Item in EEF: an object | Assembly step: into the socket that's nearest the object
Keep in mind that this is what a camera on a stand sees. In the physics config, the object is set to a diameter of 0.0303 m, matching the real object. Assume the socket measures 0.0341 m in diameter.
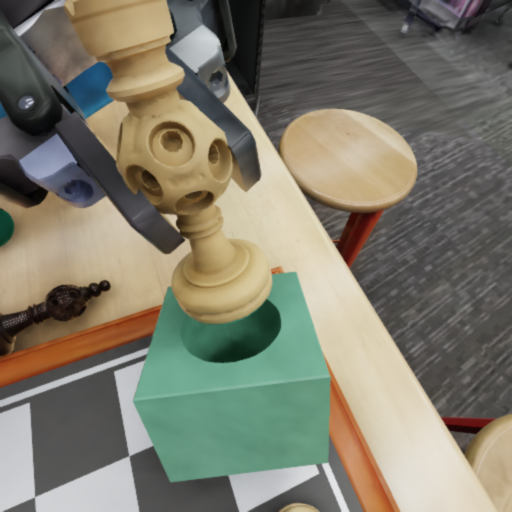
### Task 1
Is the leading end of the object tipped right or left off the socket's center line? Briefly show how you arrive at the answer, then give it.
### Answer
Leading end at (226, 288)
50 mm back along its center line: (168, 133)
If it were straight, that would be at (196, 120)
The difference has a component of 28.9 px left
At about 4.41 px/mm, that's 28.9 / 4.41 = 6.6 mm
Its tail end leans asin(6.6 / 50) = 8° that way, so its leading end points right
Answer: right
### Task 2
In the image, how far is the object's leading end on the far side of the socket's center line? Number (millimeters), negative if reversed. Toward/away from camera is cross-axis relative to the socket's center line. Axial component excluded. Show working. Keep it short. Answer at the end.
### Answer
Leading end at (226, 288), socket at (231, 323)
Gap along the axis ≈ 13.9 mm
Pushed straight in, it lands at (232, 321)
Its miss has a component of 1.1 px farther from the camera
Scale that way ≈ 1.96 px/mm
Offset = 1.1 / 1.96 = 0.6 mm
Answer: 0.6
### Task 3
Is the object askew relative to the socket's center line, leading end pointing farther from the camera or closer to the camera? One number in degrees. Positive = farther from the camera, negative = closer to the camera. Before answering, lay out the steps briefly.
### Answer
If it were straight, the object would be seen about 55° from end-on
It's seen about 46° from end-on
Its tail end leans 55 - 46 = 9° closer to the camera, so its leading end points farther from the camera
Answer: 9
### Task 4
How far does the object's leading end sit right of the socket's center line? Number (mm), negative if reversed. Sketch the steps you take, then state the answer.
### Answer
Leading end at (226, 288), socket at (231, 323)
Gap along the axis ≈ 13.9 mm
Pushed straight in, it lands at (232, 321)
Its miss has a component of 2.0 px right
Scale that way ≈ 2.96 px/mm
Offset = 2.0 / 2.96 = 0.7 mm
Answer: 0.7
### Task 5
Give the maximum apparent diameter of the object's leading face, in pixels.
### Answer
94 px
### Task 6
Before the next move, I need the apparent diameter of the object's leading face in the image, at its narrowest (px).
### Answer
65 px
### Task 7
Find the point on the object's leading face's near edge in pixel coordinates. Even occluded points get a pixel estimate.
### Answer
(234, 324)
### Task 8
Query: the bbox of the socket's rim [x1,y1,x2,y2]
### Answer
[180, 292, 281, 362]
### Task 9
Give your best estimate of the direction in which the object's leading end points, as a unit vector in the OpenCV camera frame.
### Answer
[0.20, 0.75, 0.64]
